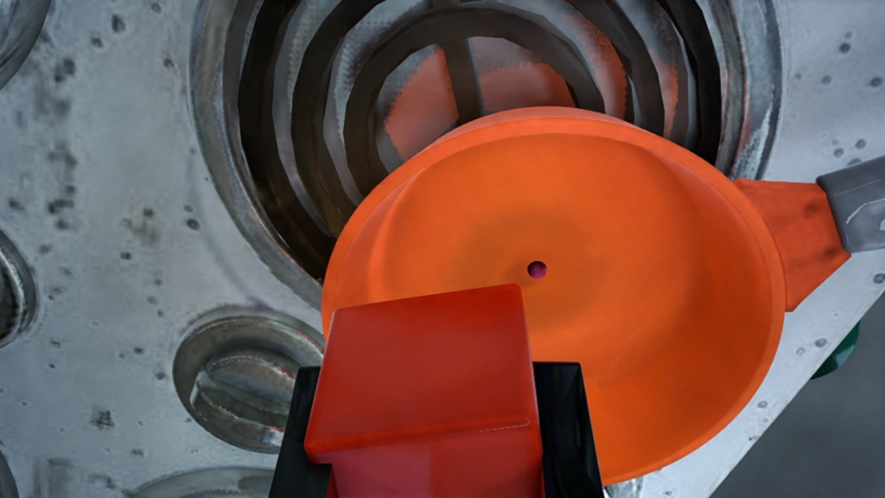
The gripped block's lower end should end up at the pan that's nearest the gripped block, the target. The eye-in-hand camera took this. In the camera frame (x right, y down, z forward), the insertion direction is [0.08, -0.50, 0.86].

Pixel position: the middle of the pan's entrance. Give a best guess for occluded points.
(546, 333)

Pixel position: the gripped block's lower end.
(441, 361)

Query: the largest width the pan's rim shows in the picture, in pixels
434 px

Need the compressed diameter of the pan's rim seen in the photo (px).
348 px

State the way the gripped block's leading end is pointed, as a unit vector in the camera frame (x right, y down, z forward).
[0.02, -0.55, 0.83]

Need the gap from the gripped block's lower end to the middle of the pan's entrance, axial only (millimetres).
22.6 mm

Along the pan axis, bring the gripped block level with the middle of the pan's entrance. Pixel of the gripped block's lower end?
(451, 287)

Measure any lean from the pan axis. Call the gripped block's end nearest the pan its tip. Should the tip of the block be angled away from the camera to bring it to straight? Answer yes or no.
yes

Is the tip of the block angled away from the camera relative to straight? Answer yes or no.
no

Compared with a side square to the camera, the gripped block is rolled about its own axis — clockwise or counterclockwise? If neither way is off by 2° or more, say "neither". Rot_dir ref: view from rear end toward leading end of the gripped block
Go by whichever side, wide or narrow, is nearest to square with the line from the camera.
Counterclockwise

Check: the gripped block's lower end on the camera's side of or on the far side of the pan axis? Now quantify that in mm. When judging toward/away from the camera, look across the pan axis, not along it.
Camera's side, 10.4 mm

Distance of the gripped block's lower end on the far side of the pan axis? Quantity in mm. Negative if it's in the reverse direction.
-10.4

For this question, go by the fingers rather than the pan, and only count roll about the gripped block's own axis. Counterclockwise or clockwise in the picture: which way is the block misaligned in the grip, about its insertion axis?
counterclockwise

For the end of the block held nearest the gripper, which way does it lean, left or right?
right

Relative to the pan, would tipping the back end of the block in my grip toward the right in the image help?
No
